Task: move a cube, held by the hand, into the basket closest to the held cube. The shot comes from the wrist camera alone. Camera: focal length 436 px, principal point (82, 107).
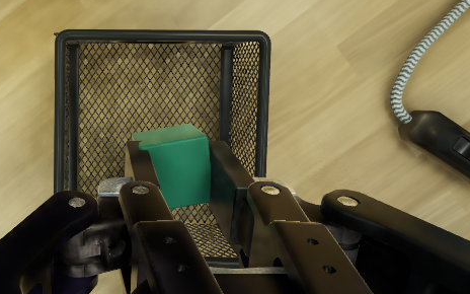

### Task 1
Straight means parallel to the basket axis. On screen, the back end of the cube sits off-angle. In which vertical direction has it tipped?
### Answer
Down
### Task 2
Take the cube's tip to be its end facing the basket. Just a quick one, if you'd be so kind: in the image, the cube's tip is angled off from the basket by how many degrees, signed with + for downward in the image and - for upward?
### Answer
-5°
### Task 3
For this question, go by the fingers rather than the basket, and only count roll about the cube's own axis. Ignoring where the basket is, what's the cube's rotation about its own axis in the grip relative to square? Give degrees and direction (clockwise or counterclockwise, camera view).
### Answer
9° counterclockwise
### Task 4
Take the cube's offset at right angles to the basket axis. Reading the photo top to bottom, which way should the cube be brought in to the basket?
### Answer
Toward the bottom
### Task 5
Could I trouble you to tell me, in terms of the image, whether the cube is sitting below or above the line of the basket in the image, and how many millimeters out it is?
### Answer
Above, 0.8 mm
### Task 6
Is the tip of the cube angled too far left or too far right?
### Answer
Too far left
